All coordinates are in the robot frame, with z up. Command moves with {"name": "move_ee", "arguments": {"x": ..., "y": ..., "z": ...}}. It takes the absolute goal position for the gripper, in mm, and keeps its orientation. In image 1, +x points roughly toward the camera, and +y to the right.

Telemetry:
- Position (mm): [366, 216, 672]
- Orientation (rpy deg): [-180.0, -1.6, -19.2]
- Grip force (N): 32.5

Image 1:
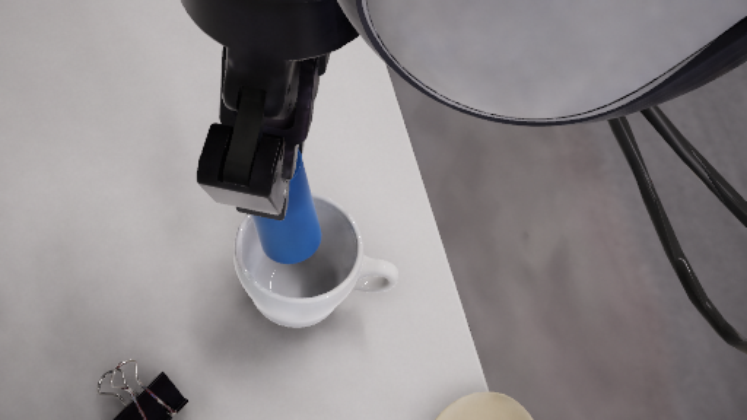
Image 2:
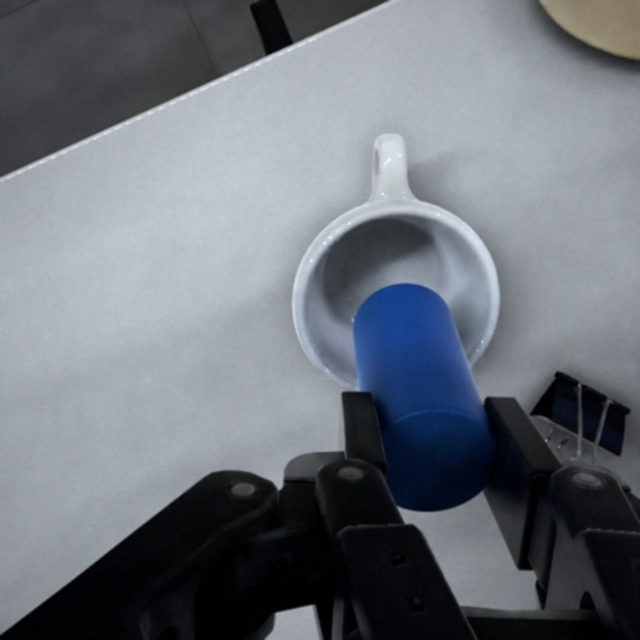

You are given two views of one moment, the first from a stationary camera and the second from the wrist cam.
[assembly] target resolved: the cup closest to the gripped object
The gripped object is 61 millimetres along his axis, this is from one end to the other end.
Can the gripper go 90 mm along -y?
{"name": "move_ee", "arguments": {"x": 366, "y": 126, "z": 672}}

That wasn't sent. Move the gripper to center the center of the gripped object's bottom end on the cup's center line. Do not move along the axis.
{"name": "move_ee", "arguments": {"x": 367, "y": 220, "z": 672}}
